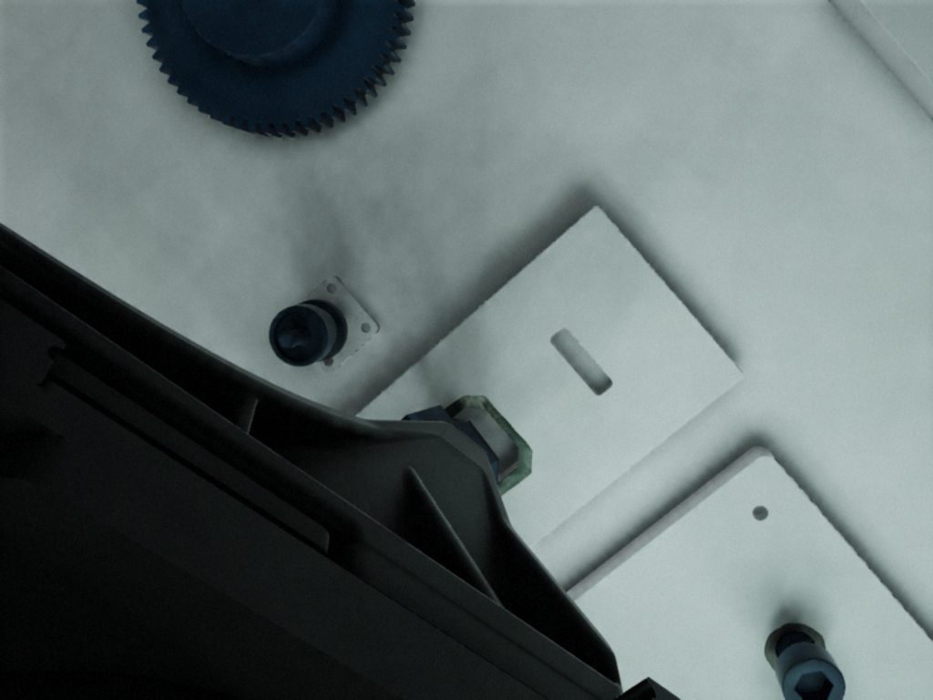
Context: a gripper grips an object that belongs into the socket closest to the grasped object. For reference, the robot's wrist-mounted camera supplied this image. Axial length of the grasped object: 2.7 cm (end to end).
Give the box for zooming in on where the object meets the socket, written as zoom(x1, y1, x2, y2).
zoom(390, 370, 560, 540)
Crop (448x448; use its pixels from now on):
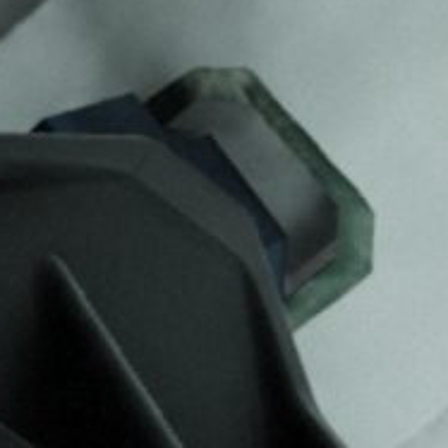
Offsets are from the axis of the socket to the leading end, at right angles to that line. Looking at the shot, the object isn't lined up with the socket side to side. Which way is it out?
Left
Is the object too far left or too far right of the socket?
left
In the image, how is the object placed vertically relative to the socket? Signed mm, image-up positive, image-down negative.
-1.3 mm
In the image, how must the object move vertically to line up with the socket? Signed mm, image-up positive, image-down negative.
+1.3 mm
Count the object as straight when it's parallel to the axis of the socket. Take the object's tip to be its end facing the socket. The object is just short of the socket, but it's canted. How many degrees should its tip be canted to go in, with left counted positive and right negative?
+16°
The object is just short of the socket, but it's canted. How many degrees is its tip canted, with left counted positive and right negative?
-16°
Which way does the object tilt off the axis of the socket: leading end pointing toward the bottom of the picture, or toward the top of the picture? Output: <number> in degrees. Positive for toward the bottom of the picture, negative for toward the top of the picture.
+2
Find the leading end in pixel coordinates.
[212, 215]
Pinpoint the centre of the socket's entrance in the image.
[252, 191]
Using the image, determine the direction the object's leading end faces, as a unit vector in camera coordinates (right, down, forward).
[0.40, -0.07, 0.91]
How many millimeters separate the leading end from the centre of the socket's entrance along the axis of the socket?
Hard to tell when looking along the axis: about 0 to 19 mm. A side view would help.
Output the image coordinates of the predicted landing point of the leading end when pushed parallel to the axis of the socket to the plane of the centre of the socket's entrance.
[219, 204]
